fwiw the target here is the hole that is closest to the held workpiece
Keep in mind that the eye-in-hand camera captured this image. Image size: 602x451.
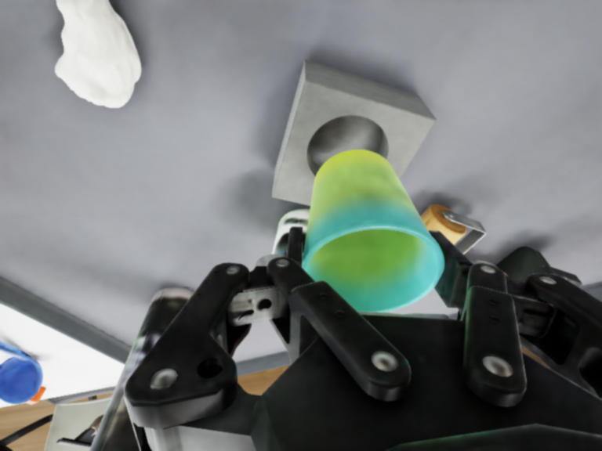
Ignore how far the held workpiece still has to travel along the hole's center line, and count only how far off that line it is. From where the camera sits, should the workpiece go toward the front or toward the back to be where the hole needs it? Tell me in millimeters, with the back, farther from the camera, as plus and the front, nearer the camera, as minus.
-8 mm
